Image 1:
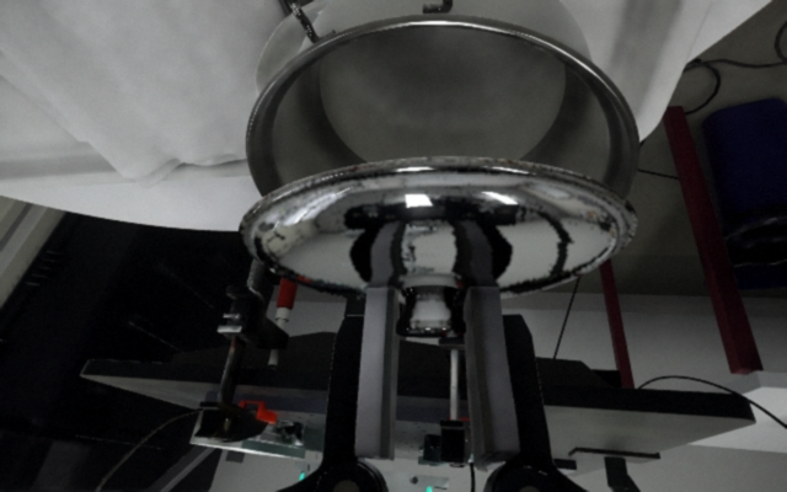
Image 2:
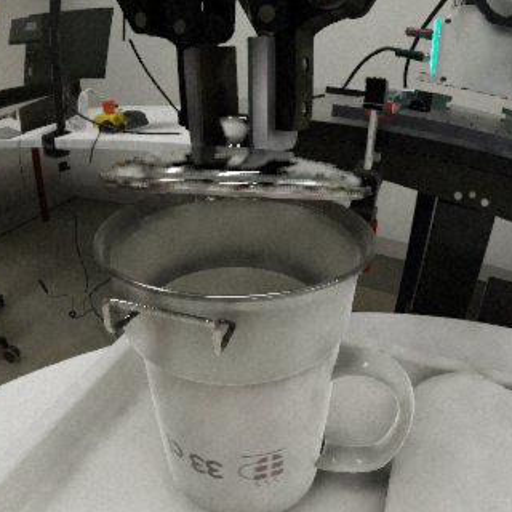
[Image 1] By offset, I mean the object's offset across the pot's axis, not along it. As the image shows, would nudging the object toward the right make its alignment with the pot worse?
Yes
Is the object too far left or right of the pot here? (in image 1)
right
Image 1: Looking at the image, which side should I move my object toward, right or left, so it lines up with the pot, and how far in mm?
Left, 1 mm
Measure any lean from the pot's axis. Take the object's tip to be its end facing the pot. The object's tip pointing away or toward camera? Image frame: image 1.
toward
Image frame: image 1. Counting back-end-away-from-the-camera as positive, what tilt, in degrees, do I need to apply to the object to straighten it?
-12 degrees
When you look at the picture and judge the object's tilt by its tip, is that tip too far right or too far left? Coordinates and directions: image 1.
The tip is too far left.
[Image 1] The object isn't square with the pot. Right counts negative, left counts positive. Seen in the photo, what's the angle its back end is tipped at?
-5°
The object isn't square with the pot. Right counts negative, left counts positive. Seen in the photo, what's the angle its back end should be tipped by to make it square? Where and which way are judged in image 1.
5°
